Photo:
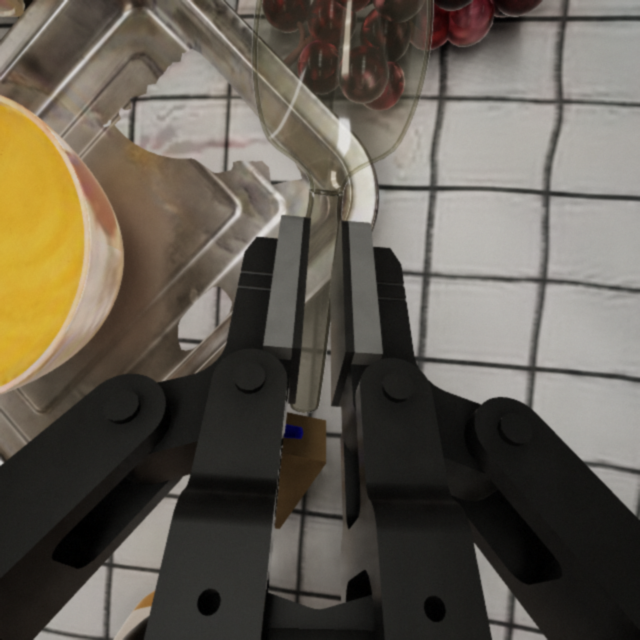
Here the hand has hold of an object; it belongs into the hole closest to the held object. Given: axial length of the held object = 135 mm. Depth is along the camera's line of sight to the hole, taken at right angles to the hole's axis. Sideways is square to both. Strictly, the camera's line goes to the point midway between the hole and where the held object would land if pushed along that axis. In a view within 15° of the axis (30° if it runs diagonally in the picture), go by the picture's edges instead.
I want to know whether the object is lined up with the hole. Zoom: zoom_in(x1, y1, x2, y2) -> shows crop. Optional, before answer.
zoom_in(220, 330, 360, 470)
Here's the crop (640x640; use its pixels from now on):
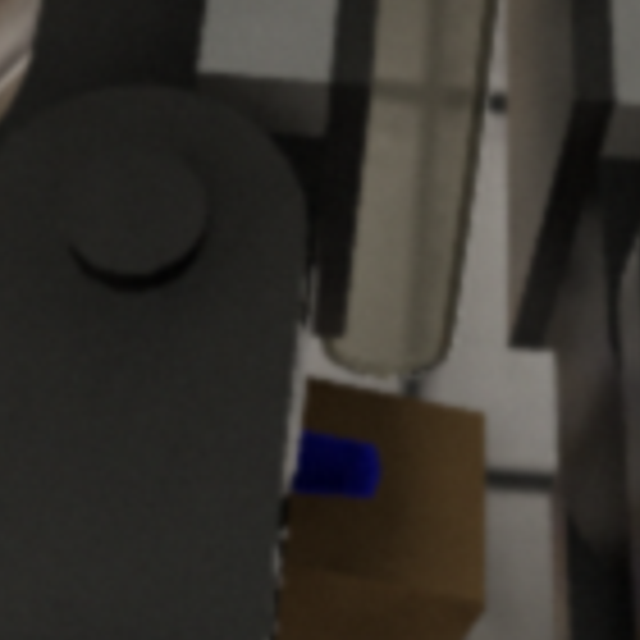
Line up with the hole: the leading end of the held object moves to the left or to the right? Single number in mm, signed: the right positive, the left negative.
-3.7
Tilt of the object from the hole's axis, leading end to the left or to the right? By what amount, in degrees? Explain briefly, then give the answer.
Leading end at [383, 376]
30 mm back along its center line: [407, 122]
If it were straight, that would be at [518, 131]
The difference has a component of 101.8 px to the left
At about 14.79 px/mm, that's 101.8 / 14.79 = 6.9 mm
Its tail end leans asin(6.9 / 30) = 13° that way, so its leading end points to the right
Final answer: right, 13 degrees
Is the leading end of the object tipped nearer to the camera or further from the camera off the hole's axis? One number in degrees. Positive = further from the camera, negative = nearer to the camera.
7
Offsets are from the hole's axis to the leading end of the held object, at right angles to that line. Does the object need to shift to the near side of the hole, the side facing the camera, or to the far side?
near
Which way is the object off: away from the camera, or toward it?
away
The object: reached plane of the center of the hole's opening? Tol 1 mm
yes
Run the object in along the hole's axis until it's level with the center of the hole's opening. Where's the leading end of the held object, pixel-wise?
[380, 381]
